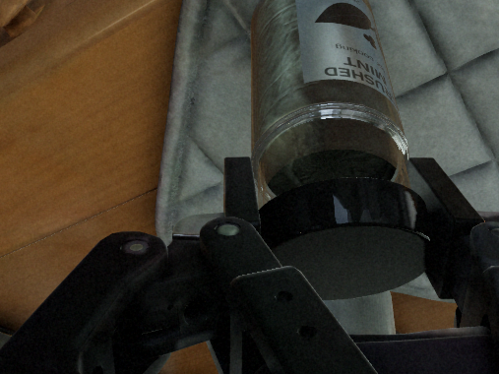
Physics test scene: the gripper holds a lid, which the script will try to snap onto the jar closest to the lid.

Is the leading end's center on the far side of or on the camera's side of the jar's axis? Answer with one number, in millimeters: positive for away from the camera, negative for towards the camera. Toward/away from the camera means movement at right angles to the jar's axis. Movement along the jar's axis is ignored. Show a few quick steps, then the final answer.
Leading end at (337, 223), jar at (333, 201)
Gap along the axis ≈ 7.2 mm
Pushed straight on, it lands at (334, 203)
Its miss has a component of 1.9 px away from the camera
Scale that way ≈ 2.47 px/mm
Offset = 1.9 / 2.47 = 0.8 mm
So: 0.8
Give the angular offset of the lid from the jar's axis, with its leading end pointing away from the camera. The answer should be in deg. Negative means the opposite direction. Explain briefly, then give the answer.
If it were straight, the lid would be seen about 51° from end-on
It's seen about 62° from end-on
Its back end leans 62 - 51 = 11° away from the camera, so its leading end points towards the camera
So: -11
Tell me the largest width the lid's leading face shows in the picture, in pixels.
177 px
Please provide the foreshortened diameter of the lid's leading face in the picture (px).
82 px
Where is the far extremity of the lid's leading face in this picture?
(341, 260)
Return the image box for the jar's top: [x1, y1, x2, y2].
[257, 145, 410, 247]
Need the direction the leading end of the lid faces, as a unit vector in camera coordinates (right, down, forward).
[-0.04, -0.84, 0.54]
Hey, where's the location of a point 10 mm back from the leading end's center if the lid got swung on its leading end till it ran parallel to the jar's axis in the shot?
(341, 255)
